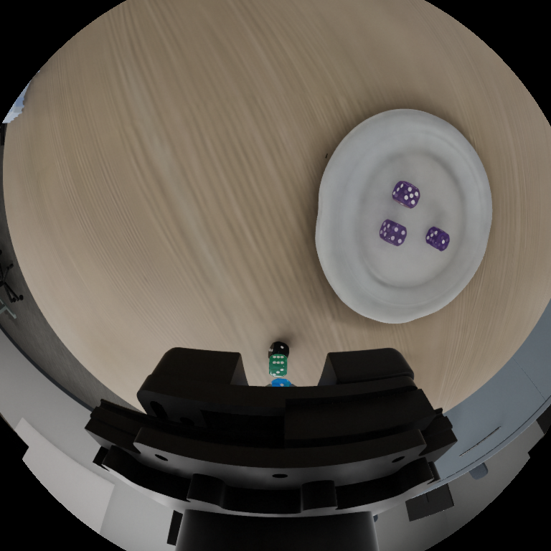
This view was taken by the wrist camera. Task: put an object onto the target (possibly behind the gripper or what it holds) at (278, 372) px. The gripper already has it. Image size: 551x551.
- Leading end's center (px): (280, 383)
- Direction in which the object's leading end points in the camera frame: [0.02, -0.37, 0.93]
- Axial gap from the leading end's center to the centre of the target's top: 9 mm
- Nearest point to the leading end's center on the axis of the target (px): (277, 381)
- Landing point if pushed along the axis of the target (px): (280, 374)

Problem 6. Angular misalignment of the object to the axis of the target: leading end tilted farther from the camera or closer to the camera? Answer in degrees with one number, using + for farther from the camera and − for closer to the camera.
4
